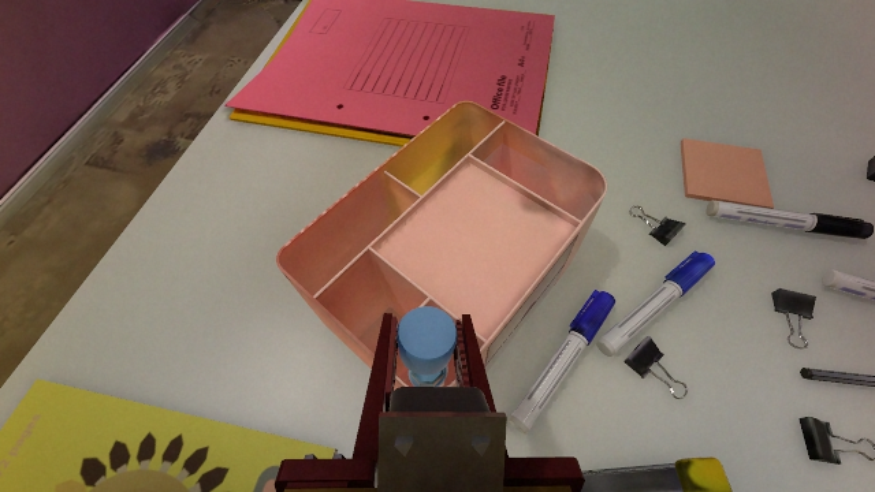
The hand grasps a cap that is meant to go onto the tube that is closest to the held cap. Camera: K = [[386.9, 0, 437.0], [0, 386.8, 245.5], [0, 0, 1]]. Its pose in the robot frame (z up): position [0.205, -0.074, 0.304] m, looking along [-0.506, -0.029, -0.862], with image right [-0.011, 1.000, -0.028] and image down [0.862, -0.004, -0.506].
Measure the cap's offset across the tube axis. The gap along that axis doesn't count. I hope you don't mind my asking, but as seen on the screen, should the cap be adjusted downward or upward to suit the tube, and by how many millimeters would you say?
Upward, 2 mm
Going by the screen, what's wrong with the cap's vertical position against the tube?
It's low
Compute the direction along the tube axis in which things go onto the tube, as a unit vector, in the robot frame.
[0.00, 0.00, -1.00]
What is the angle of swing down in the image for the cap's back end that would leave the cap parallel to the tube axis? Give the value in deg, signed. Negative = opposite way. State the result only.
9
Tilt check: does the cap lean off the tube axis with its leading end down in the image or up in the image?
down
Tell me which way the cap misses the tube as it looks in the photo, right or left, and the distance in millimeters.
Right, 1 millimeter
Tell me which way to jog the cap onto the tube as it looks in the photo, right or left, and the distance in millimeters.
Left, 1 millimeter
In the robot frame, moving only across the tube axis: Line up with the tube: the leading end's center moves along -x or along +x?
-x
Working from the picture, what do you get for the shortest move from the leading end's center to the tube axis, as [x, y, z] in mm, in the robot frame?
[-2.5, -1.4, 0.0]
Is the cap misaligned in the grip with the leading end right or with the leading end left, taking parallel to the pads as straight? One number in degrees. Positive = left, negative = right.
0
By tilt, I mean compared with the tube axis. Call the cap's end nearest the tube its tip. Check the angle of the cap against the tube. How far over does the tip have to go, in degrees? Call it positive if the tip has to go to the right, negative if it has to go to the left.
+5°
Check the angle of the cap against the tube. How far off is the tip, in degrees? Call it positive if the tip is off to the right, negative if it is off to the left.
-5°
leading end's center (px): (425, 350)
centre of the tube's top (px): (427, 366)
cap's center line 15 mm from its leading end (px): (426, 337)
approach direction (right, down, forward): [0.03, 0.51, 0.86]
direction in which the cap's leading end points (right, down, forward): [-0.07, 0.63, 0.77]
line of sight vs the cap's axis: 24 deg
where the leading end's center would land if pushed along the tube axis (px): (429, 371)
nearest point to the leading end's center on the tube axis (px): (422, 345)
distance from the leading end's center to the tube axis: 3 mm
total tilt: 10 deg
